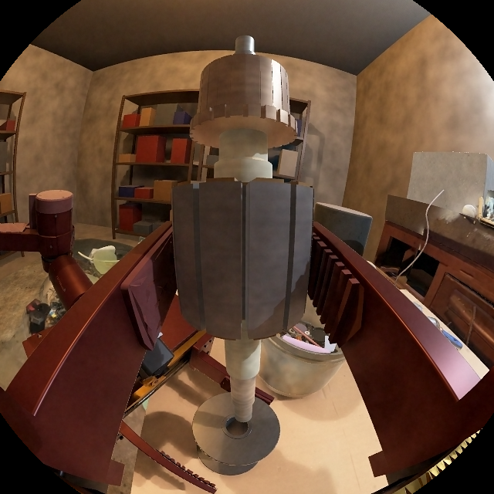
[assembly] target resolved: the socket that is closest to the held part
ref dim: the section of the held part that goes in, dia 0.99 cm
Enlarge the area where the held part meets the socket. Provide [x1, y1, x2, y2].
[200, 380, 300, 480]
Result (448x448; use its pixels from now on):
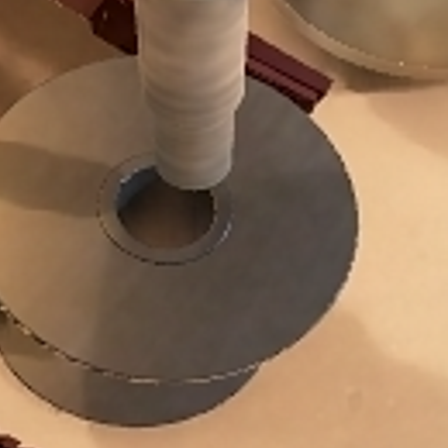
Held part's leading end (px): (193, 163)
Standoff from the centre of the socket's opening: 12.7 mm
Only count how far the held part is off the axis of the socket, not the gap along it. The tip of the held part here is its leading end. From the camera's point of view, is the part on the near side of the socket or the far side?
The far side.
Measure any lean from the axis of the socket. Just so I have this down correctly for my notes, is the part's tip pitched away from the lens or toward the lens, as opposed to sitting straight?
Toward
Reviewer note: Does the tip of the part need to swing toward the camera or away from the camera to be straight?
The tip needs to swing 5° away from the camera.
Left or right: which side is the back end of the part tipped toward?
Left
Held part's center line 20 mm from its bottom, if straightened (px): (214, 101)
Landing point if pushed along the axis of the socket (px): (182, 194)
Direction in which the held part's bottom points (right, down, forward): [-0.01, 0.98, 0.21]
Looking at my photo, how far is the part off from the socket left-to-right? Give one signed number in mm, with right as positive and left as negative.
+1.6 mm
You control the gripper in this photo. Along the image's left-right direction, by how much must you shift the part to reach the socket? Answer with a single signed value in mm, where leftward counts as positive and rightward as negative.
+1.6 mm
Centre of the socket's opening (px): (165, 206)
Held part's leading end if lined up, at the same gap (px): (175, 176)
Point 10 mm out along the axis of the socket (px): (173, 183)
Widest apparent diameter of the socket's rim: 99 px
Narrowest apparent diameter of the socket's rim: 81 px
